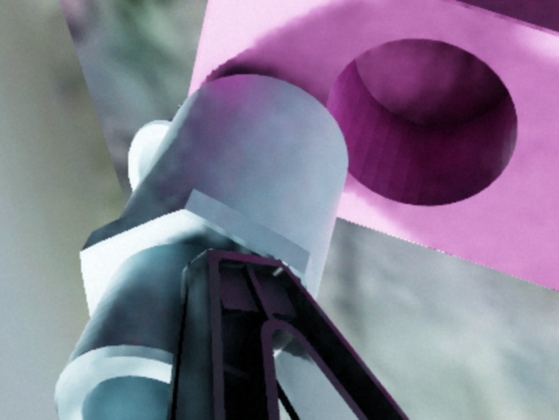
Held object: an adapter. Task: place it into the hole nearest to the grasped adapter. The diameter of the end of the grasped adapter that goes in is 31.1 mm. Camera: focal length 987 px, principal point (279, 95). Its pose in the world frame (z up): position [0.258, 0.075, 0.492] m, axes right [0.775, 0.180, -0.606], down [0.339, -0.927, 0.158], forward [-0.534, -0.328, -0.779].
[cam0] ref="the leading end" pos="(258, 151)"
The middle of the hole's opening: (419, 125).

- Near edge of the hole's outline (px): (453, 44)
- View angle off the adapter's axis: 36°
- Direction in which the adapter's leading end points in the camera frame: [0.20, -0.50, 0.84]
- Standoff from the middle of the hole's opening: 4.6 mm
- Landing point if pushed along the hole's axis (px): (265, 138)
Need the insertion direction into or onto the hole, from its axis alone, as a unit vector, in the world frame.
[-0.43, 0.18, -0.88]
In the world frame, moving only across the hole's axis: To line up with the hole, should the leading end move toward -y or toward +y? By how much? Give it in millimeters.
+y, 9.8 mm
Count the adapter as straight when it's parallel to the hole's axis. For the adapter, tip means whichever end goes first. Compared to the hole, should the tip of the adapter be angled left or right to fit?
Right.
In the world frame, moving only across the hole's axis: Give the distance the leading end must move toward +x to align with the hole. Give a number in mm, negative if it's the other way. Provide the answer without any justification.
23.8
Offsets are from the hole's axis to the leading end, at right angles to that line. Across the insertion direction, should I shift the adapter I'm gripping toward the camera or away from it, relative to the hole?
I should shift it toward the camera.
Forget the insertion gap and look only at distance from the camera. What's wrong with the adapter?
Too far from the camera.
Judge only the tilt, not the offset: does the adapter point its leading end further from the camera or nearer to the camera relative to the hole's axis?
Nearer
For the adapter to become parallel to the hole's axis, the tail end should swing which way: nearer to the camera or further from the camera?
Nearer
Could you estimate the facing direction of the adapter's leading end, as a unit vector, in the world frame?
[-0.47, 0.22, -0.86]
